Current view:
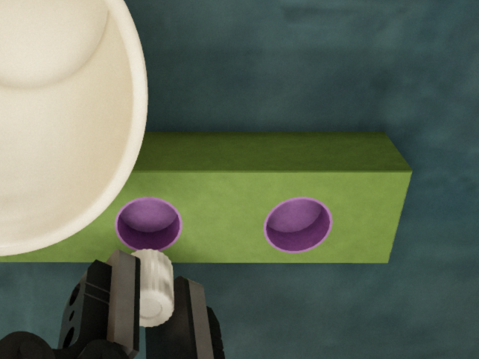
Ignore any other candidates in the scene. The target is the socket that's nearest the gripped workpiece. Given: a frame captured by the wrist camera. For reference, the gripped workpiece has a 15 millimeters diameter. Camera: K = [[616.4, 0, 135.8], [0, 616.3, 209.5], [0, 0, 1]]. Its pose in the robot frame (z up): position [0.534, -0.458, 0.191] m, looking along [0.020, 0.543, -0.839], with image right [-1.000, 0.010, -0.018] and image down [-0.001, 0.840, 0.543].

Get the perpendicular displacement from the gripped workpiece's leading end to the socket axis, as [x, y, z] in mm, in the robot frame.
[-0.3, -2.1, 0.0]

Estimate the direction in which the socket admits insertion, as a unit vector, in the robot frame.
[0.00, 0.00, -1.00]

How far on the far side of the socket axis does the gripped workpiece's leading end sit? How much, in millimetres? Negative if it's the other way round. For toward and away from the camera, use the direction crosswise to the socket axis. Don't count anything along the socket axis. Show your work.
Leading end at (147, 268), socket at (148, 225)
Gap along the axis ≈ 19.4 mm
Pushed straight in, it lands at (147, 231)
Its miss has a component of 5.4 px away from the camera
Scale that way ≈ 2.55 px/mm
Offset = 5.4 / 2.55 = 2.1 mm
=> 2.1

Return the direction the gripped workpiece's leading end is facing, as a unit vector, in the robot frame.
[0.02, 0.00, -1.00]

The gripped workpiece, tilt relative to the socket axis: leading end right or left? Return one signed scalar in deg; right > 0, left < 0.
-1

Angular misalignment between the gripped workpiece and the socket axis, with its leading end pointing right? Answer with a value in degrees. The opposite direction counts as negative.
-1
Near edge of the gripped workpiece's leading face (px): (147, 247)
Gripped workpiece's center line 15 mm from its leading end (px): (148, 302)
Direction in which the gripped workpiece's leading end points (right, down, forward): [0.00, -0.55, 0.84]
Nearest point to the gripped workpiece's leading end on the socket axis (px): (148, 262)
